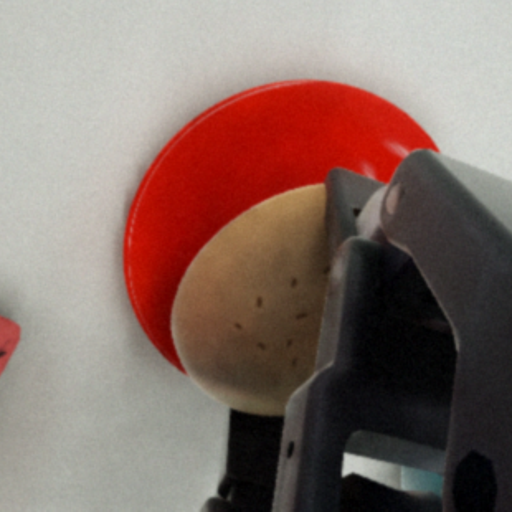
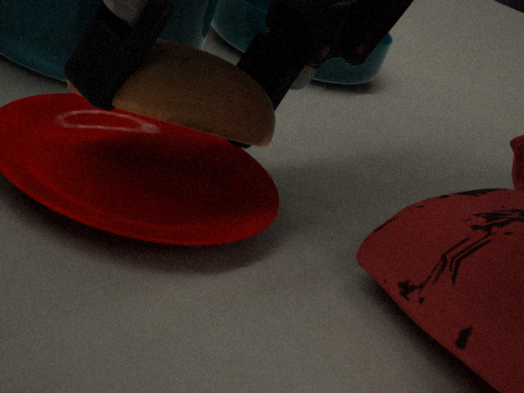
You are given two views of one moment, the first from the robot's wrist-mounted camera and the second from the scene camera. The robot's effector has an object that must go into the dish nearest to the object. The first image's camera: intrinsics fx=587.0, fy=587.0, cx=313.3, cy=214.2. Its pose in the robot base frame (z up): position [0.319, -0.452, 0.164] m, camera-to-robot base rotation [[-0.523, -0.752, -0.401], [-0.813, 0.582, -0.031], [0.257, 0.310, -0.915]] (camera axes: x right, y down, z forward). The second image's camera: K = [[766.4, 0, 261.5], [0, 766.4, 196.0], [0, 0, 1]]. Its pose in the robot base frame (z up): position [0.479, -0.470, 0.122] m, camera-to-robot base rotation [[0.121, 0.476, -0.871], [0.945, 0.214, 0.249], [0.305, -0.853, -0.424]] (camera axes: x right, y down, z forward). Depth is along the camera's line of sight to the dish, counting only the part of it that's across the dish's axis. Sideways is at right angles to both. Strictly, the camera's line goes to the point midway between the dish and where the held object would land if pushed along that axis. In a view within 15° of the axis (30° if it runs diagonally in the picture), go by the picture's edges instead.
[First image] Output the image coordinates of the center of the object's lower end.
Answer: (299, 287)
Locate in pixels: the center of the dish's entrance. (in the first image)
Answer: (299, 257)
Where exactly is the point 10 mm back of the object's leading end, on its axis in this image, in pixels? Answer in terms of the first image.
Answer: (314, 314)
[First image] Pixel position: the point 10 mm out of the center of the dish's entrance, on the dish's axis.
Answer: (307, 271)
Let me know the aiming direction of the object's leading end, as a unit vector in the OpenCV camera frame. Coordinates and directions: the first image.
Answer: [-0.37, -0.57, 0.73]
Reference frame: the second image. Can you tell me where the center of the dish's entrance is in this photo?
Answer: (143, 160)
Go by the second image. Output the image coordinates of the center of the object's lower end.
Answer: (167, 120)
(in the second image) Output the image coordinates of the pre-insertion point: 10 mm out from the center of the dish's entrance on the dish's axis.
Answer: (151, 134)
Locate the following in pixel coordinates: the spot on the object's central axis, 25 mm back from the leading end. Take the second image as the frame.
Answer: (189, 46)
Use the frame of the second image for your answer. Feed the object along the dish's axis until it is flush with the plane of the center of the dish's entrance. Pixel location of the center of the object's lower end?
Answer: (155, 164)
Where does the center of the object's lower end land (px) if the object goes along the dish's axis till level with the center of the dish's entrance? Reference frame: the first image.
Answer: (286, 263)
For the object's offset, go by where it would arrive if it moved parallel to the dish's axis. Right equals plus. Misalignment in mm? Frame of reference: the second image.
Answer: 4.0 mm
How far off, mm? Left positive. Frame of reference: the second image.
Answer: -4.0 mm
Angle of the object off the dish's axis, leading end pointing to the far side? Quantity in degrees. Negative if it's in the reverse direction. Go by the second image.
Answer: -20
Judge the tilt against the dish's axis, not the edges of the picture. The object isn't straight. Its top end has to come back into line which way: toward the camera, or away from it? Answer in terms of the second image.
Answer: toward
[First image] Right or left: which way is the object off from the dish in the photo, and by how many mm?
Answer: Left, 4.0 mm
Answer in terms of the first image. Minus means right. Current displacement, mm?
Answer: 4.0 mm
